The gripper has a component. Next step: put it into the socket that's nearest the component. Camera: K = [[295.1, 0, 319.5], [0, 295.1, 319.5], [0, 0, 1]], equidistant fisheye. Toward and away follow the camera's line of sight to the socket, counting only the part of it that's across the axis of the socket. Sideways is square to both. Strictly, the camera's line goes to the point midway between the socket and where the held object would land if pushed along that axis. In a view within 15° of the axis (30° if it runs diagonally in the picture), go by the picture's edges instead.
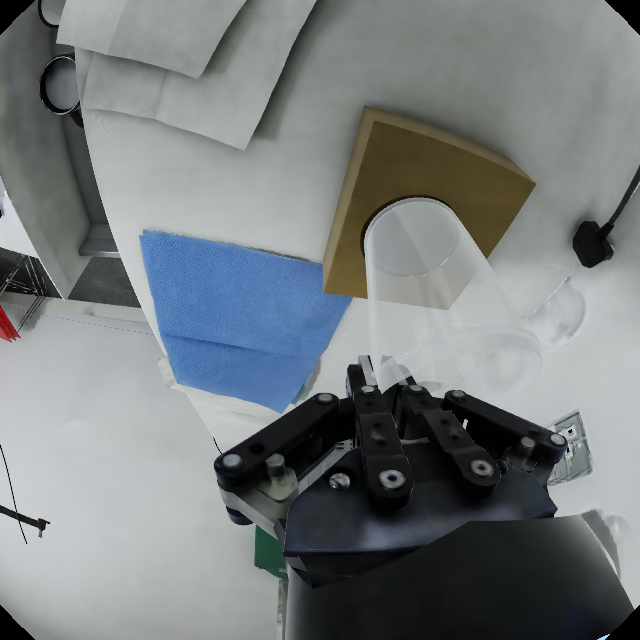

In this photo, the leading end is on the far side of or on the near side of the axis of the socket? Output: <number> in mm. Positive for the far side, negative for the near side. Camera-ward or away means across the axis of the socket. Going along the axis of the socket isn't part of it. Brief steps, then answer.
Leading end at (413, 239), socket at (412, 240)
Gap along the axis ≈ 1.4 mm
Pushed straight in, it lands at (413, 238)
Its miss has a component of 0.9 px to the near side
Scale that way ≈ 0.95 px/mm
Offset = 0.9 / 0.95 = 0.9 mm
Final answer: -0.9
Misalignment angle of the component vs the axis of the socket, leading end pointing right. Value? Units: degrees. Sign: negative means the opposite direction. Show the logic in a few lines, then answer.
Leading end at (413, 239)
50 mm back along its center line: (429, 285)
If it were straight, that would be at (428, 286)
The difference has a component of 0.4 px right
At about 1.44 px/mm, that's 0.4 / 1.44 = 0.3 mm
Its tail end leans asin(0.3 / 50) = 0° that way
Final answer: 0
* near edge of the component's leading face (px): (398, 200)
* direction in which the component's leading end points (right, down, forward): [0.00, -0.80, 0.60]
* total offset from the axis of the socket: 1.5 mm
